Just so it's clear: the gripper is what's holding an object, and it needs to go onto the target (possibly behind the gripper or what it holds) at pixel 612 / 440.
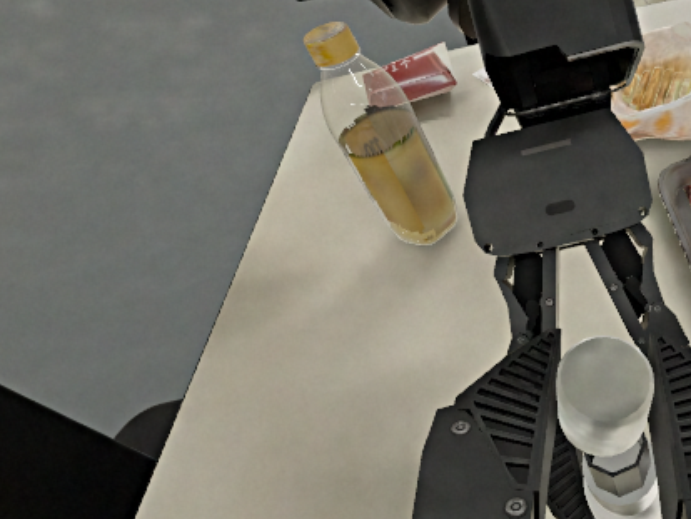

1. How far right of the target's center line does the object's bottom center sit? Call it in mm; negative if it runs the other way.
-0.5
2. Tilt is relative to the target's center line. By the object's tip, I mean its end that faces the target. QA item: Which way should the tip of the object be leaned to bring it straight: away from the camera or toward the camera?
The tip should be leaned 4° toward the camera.
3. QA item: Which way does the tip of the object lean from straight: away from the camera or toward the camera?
The tip leans 4° away from the camera.
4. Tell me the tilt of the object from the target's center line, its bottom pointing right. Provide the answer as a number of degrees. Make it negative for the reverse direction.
-9
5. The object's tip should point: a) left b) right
b
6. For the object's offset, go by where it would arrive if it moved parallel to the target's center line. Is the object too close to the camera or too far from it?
Too far
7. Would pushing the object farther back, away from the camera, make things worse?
Yes
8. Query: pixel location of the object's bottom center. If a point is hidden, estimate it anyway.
(602, 410)
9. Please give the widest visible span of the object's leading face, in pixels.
90 px
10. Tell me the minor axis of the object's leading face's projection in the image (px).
86 px
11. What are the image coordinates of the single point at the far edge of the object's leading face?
(590, 370)
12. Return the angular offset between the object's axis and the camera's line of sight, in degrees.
22°
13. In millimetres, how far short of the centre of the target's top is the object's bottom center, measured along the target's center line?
20.2 mm
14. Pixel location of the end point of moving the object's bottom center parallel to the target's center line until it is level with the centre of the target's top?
(609, 433)
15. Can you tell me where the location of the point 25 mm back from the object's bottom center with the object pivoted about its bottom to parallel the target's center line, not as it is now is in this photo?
(591, 376)
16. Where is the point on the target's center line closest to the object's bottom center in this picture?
(606, 417)
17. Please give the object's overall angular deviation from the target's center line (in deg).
10°
